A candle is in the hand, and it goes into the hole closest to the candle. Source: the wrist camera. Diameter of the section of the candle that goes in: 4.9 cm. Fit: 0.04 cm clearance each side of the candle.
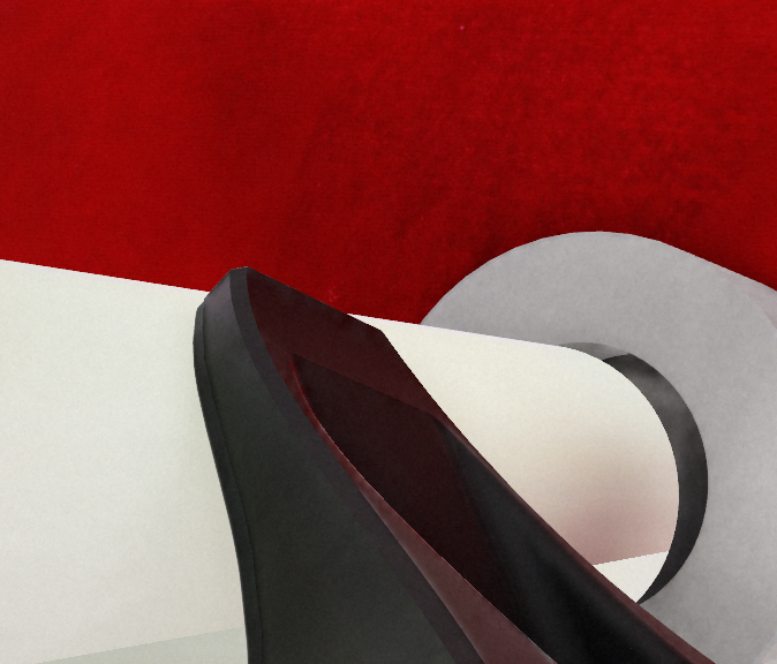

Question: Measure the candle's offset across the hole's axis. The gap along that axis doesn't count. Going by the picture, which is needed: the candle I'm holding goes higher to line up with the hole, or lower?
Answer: higher
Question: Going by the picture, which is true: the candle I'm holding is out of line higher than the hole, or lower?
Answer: lower
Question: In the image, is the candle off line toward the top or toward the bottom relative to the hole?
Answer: Toward the bottom
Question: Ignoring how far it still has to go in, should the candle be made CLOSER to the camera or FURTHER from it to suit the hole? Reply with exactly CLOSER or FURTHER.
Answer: FURTHER
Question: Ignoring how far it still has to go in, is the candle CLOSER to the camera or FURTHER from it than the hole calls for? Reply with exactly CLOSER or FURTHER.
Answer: CLOSER
